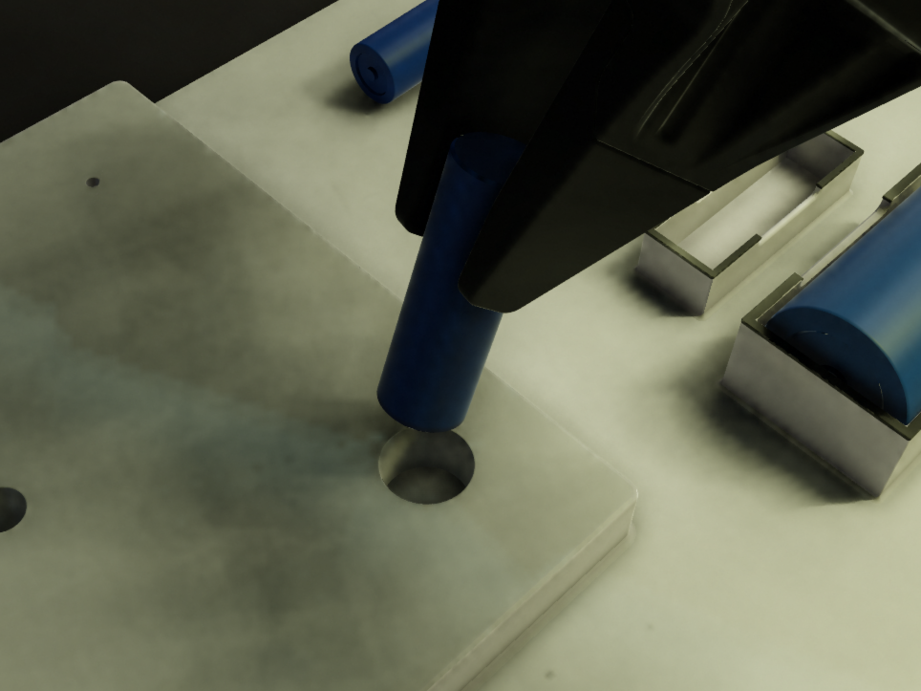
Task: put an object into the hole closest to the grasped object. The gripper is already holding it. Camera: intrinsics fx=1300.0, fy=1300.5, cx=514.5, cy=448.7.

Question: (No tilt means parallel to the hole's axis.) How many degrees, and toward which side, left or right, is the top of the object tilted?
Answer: 14 degrees, right

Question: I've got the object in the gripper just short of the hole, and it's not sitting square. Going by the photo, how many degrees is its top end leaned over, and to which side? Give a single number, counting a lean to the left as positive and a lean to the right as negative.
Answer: -14°

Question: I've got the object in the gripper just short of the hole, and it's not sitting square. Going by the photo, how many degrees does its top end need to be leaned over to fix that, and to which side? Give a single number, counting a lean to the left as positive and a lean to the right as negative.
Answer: 14°

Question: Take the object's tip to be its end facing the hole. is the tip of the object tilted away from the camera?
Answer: no

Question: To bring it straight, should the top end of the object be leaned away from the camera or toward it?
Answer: Lean it 14 degrees toward the camera.

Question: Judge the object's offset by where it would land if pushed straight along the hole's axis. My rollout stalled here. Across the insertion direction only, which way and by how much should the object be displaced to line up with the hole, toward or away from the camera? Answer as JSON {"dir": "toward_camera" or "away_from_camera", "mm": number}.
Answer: {"dir": "toward_camera", "mm": 6.1}

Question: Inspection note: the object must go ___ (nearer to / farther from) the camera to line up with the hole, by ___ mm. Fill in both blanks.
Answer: Nearer to, 6.1 mm

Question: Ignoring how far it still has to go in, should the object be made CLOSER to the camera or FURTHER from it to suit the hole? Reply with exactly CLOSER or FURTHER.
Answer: CLOSER

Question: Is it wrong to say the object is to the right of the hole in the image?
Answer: Yes
